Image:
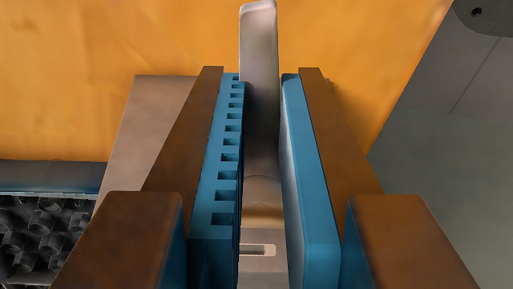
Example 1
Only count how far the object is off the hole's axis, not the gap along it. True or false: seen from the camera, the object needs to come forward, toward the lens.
False
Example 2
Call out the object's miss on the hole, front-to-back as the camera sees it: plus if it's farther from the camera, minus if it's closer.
-5 mm
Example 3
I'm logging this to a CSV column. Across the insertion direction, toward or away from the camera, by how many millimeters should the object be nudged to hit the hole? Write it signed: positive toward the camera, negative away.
-5
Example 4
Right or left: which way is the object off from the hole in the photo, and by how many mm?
Right, 10 mm
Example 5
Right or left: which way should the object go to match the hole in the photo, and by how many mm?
Left, 10 mm
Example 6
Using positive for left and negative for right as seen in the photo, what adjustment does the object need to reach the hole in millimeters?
+10 mm
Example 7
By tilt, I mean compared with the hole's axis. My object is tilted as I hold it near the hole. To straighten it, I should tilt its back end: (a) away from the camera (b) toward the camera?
a
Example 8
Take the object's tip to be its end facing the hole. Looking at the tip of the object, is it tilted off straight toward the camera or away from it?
Away
